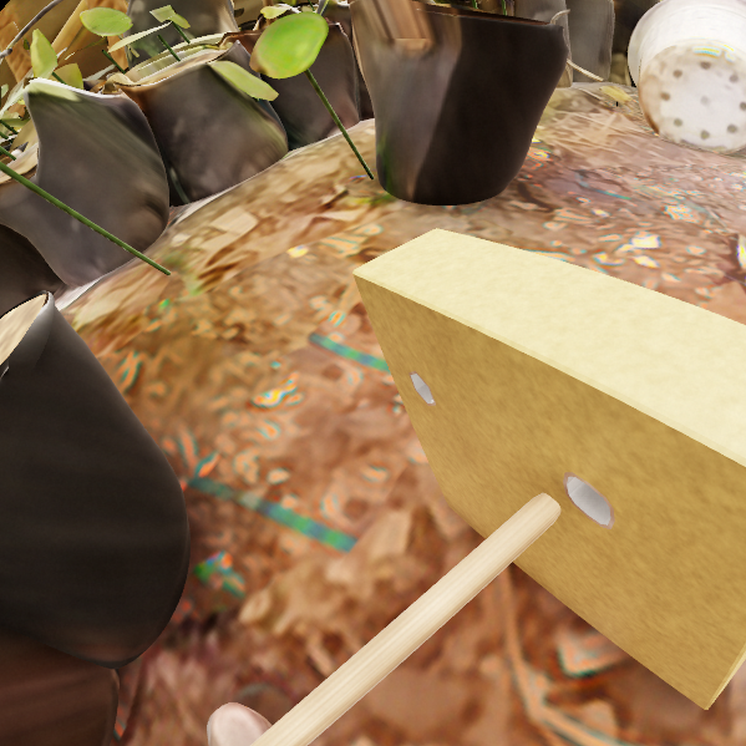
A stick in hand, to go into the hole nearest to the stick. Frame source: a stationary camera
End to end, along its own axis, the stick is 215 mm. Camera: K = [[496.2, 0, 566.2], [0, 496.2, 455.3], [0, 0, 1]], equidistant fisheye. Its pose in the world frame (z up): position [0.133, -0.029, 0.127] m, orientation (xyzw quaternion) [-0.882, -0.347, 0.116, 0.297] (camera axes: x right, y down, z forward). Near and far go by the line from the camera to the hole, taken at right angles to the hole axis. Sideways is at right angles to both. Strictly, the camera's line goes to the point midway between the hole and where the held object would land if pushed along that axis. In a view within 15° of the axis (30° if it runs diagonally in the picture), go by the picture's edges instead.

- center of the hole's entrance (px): [588, 501]
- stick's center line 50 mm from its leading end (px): [320, 708]
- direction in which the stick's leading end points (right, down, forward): [0.67, -0.59, 0.45]
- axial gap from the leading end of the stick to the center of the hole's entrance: 4 mm
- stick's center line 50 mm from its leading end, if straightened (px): [319, 706]
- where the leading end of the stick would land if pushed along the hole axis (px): [567, 489]
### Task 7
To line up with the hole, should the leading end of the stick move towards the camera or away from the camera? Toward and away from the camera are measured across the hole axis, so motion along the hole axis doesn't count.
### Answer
towards
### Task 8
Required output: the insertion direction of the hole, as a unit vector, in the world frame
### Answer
[0.00, 1.00, 0.00]
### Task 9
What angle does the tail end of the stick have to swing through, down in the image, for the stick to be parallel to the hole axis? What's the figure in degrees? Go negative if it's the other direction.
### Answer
-0.5
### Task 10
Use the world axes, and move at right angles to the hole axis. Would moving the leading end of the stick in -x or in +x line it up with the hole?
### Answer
+x
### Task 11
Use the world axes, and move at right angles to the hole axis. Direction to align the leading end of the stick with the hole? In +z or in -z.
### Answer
+z
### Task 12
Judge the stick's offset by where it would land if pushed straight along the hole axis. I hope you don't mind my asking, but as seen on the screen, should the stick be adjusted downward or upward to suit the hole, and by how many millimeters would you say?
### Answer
Downward, 4 mm
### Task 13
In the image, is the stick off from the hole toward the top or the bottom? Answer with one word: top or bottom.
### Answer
top
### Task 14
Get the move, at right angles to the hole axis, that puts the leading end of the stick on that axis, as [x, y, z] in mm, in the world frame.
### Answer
[4.8, 0.0, 1.4]
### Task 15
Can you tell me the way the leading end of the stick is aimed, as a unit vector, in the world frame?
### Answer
[-0.01, 1.00, 0.00]
